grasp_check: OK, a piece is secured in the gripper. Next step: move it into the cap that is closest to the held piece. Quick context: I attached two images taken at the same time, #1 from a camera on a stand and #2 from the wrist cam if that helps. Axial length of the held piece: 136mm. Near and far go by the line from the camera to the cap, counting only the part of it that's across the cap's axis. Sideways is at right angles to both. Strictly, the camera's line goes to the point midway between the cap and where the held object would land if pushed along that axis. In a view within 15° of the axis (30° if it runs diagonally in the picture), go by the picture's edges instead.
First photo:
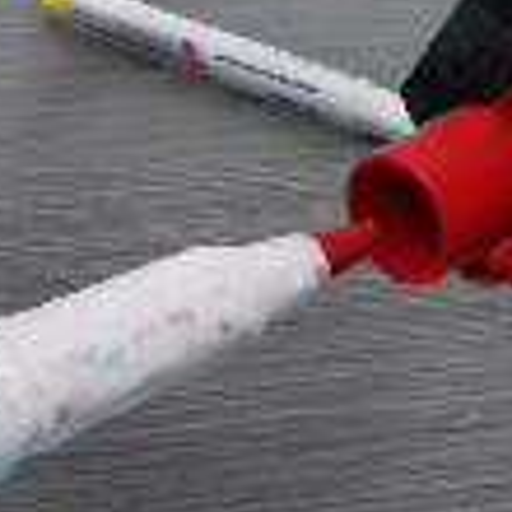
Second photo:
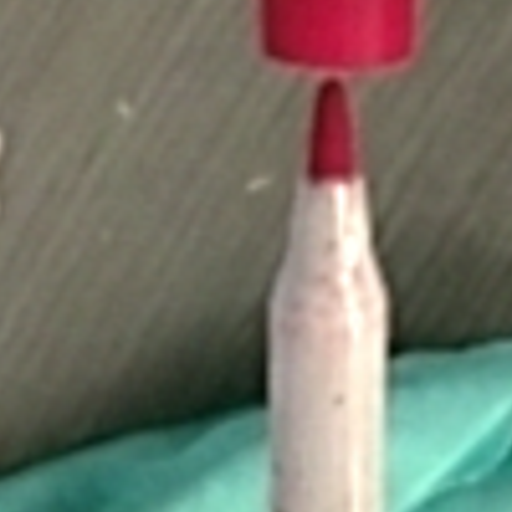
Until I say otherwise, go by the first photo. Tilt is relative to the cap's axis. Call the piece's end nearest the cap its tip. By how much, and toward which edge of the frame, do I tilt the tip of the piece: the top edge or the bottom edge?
4° toward the top edge
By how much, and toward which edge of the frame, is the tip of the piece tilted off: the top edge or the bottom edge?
4° toward the bottom edge
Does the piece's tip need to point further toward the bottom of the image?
No
